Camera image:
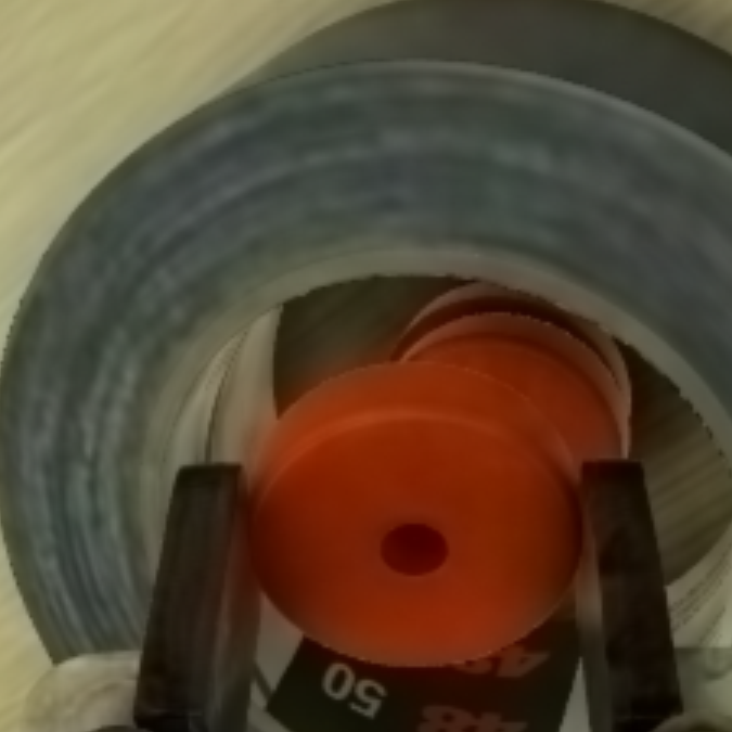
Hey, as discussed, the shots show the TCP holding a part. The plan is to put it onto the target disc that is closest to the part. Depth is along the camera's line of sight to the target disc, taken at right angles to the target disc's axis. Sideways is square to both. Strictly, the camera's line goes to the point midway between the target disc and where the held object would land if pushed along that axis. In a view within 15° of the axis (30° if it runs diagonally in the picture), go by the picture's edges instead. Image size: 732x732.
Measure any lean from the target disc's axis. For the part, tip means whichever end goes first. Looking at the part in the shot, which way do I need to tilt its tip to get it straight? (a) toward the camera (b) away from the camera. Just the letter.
b

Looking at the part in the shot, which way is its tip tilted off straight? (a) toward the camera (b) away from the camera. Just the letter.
a

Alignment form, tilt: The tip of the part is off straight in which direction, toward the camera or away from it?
The tip is off straight by 4° toward the camera.

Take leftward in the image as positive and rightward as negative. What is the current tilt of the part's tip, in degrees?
16°

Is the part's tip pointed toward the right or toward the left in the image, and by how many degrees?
Toward the left, 16°

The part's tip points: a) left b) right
a

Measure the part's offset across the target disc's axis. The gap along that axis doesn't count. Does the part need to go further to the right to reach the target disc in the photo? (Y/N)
Y

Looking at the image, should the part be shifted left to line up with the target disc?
No

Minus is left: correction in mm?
6.7 mm

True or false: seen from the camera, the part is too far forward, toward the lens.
True

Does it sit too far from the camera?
No.

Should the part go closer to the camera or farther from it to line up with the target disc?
Farther
